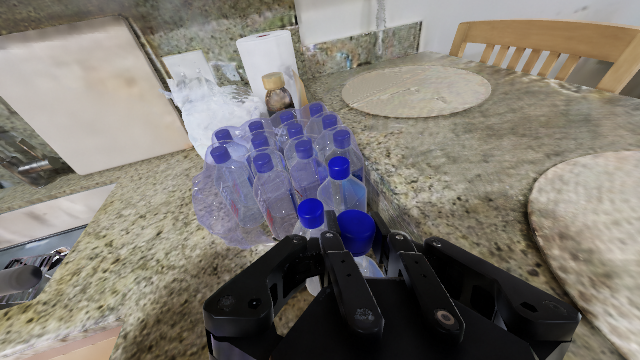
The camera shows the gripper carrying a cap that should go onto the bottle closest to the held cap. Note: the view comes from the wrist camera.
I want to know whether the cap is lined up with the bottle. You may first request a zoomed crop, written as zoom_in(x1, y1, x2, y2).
zoom_in(300, 200, 400, 300)
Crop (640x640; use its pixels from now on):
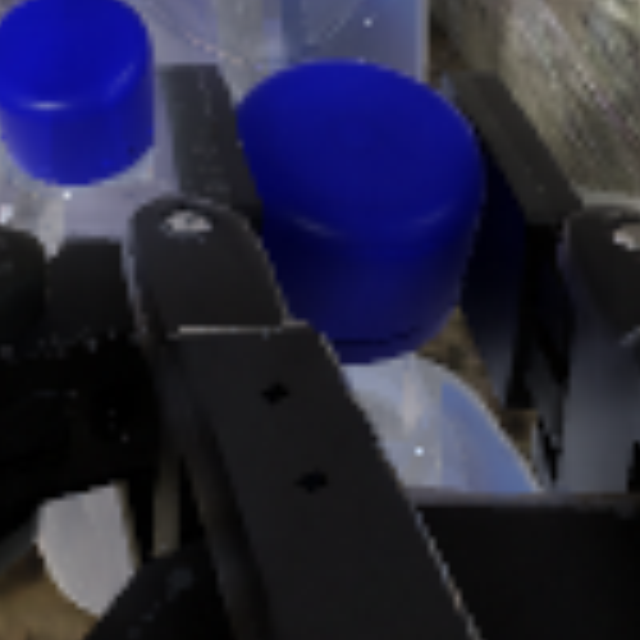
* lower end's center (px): (334, 258)
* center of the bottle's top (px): (338, 400)
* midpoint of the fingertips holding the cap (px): (320, 145)
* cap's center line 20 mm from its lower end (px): (356, 138)
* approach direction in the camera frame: [0.14, 0.74, 0.66]
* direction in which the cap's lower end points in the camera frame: [-0.04, 0.82, 0.57]
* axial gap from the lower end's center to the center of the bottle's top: 27.9 mm
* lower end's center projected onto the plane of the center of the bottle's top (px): (342, 376)

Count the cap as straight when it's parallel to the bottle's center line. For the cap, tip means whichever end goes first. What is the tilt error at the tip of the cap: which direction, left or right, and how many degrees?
Left, 9.5°

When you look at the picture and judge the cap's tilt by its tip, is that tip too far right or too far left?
The tip is too far left.

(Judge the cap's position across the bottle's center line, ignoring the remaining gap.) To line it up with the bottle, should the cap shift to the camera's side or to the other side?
the camera's side

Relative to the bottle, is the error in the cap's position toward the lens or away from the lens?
Away from the lens

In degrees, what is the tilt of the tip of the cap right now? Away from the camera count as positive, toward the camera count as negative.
-7.3°

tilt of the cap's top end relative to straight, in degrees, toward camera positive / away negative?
-7.3°
